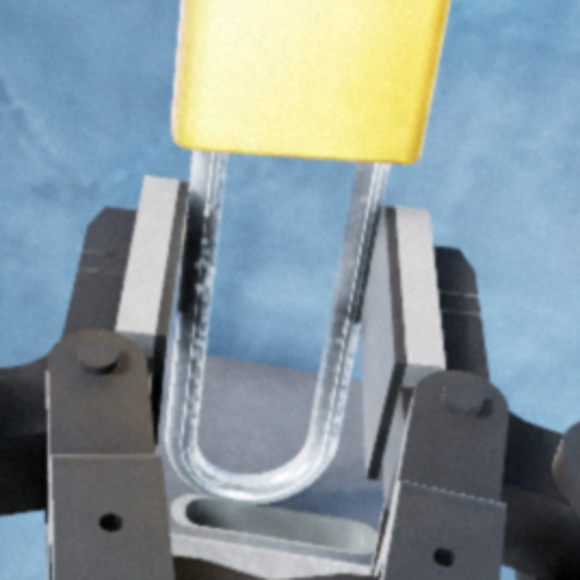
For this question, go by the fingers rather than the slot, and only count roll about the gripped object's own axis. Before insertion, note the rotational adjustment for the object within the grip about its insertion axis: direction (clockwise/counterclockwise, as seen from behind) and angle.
Clockwise, 6°
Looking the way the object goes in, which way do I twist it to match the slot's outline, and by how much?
Clockwise, 11°
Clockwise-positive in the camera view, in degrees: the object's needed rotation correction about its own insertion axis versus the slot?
11°
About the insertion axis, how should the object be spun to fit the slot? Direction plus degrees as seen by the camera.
CW 11°
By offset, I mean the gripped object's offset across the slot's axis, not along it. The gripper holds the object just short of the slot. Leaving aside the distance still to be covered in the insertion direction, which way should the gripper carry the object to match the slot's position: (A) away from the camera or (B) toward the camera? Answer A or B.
B
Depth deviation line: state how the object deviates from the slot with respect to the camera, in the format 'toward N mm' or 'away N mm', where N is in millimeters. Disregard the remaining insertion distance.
away 1.8 mm
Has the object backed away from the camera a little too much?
Yes
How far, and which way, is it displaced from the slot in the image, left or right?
5.8 mm left
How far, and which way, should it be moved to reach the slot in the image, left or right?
5.8 mm right
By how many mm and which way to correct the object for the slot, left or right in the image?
5.8 mm right
